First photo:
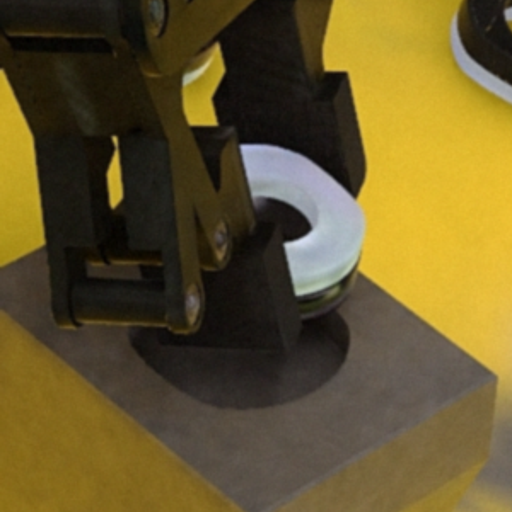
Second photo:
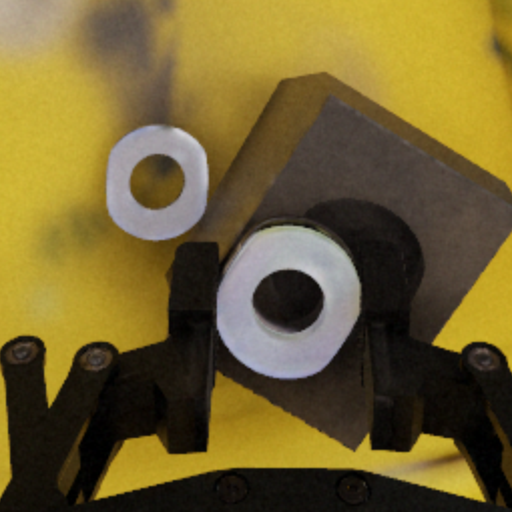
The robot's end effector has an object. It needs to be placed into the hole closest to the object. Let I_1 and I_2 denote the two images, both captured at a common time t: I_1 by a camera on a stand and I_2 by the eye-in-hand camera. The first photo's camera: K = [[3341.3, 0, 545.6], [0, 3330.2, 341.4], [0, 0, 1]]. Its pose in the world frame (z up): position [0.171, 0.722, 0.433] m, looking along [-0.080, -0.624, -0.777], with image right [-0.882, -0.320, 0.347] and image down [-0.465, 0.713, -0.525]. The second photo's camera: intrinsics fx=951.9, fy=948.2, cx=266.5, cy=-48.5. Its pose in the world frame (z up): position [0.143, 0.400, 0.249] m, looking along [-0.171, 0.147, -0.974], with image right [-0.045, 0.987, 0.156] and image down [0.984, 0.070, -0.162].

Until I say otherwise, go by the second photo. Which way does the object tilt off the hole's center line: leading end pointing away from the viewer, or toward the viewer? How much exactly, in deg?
7° away
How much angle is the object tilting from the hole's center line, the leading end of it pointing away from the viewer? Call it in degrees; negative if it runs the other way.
7
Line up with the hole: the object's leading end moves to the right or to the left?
right
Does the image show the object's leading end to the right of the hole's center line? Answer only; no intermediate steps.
no
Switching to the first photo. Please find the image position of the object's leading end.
(258, 261)
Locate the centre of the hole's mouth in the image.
(239, 333)
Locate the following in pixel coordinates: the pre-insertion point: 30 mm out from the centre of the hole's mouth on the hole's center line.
(246, 165)
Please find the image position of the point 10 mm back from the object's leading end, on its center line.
(269, 208)
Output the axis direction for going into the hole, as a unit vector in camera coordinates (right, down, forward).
[-0.09, 0.74, 0.67]
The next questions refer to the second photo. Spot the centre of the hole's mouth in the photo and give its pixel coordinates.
(346, 272)
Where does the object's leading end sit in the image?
(287, 285)
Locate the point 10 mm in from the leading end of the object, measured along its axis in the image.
(288, 306)
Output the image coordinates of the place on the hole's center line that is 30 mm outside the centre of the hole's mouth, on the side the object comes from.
(360, 360)
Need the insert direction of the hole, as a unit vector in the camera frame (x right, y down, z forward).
[0.01, -0.15, 0.99]
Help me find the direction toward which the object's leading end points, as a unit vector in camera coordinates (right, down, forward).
[0.00, -0.03, 1.00]
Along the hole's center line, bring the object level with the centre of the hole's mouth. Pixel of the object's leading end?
(287, 276)
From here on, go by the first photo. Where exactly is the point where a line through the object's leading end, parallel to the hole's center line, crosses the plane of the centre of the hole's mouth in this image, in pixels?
(257, 279)
